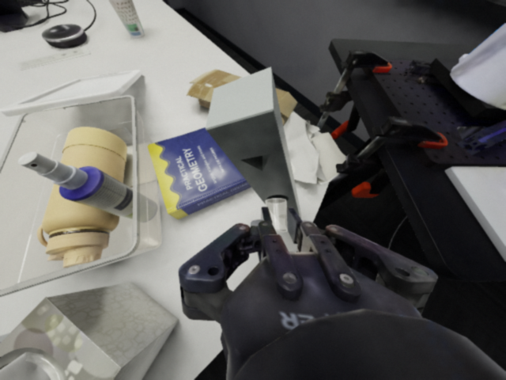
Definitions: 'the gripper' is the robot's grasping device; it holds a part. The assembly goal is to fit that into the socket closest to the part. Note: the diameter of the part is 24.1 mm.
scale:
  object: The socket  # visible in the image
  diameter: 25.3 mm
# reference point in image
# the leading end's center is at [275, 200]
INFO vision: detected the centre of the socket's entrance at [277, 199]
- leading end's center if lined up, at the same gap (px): [277, 200]
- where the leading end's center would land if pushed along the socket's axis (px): [275, 199]
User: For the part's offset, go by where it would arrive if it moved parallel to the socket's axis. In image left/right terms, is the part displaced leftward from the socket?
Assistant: Yes
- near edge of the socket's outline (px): [277, 194]
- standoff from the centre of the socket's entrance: 2 mm
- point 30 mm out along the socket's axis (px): [278, 225]
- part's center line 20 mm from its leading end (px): [276, 218]
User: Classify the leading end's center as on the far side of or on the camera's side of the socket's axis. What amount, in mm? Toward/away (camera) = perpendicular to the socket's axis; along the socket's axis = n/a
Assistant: Unclear from this view: somewhere between 7 mm to the camera's side and 7 mm to the far side. I'd look again from closer, or from another side.
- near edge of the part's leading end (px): [275, 197]
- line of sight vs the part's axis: 75°
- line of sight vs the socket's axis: 68°
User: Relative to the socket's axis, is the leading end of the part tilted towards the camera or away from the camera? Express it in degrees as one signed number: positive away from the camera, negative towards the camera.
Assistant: -6
